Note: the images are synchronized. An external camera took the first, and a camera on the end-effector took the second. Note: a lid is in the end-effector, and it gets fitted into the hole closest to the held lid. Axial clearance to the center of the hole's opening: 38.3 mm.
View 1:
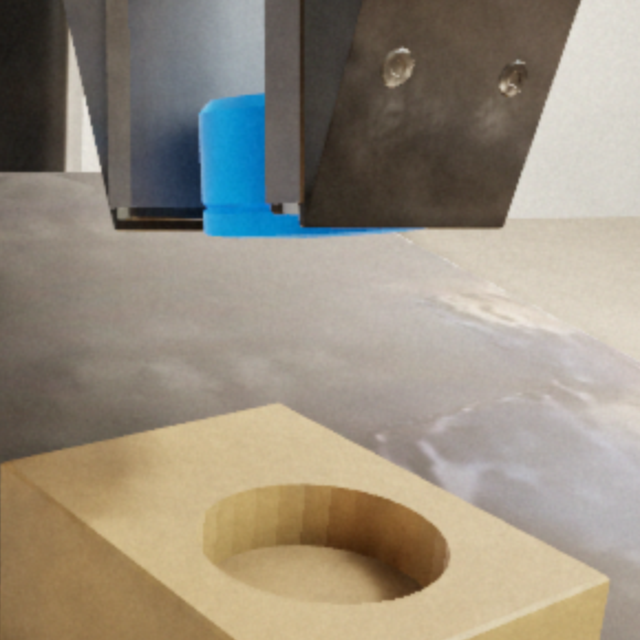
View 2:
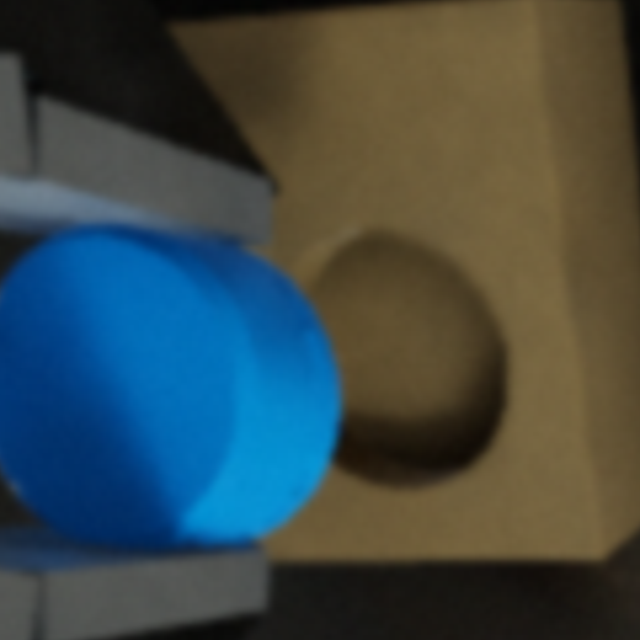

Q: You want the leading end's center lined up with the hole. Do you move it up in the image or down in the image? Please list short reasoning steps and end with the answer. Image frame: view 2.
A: Leading end at [205, 394], hole at [387, 363]
Gap along the axis ≈ 38.3 mm
Pushed straight in, it lands at [383, 332]
Its miss has a component of 30.5 px up in the image
Scale that way ≈ 8.62 px/mm
Offset = 30.5 / 8.62 = 3.5 mm
Final answer: down
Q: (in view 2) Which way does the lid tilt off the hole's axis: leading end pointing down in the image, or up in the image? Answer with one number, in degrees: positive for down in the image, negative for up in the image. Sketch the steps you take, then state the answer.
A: Leading end at [205, 394]
10 mm back along its center line: [142, 391]
If it were straight, that would be at [145, 415]
The difference has a component of 23.8 px up in the image
At about 11.26 px/mm, that's 23.8 / 11.26 = 2.1 mm
Its rear end leans asin(2.1 / 10) = 12° that way, so its leading end points down in the image
Final answer: +12
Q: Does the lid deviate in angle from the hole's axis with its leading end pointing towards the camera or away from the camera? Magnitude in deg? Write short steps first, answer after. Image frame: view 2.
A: Leading end at [205, 394]
10 mm back along its center line: [142, 391]
If it were straight, that would be at [145, 415]
The difference has a component of 5.9 px towards the camera
At about 8.92 px/mm, that's 5.9 / 8.92 = 0.7 mm
Its rear end leans asin(0.7 / 10) = 4° that way, so its leading end points away from the camera
Final answer: away, 4 degrees
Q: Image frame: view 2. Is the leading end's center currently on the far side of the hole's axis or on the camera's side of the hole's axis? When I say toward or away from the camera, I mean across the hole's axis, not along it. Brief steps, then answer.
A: View 2: leading end at [205, 394], hole at [387, 363]
View 1: leading end at [333, 230], hole at [322, 538]
Let g be the gap along the axis, d the offset away from view 2's camera, and s the offset downward in view 2
s ≈ -3.5 mm
In view 2 it looks 17.6 mm out along the axis: 0.49 g + 0.87 d + 0.02 s = 17.6
In view 1 it looks 35.4 mm out along the axis: 0.89 g - 0.39 d - 0.23 s = 35.4
Solving: g = 38.3 mm, d = -1.3 mm
Final answer: camera's side
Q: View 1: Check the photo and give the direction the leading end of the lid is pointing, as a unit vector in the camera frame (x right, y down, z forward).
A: [0.06, 0.99, 0.14]
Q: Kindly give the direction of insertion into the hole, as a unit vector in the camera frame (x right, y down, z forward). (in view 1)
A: [-0.08, 0.95, 0.31]
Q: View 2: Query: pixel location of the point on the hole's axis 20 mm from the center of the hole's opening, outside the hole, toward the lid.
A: [303, 395]
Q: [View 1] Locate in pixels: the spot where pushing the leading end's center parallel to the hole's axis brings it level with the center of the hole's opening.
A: [304, 526]
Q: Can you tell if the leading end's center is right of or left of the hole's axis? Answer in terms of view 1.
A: left
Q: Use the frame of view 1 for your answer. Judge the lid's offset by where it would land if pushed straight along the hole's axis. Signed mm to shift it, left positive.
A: -2.4 mm
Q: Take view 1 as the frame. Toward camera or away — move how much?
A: 2.9 mm toward the camera.
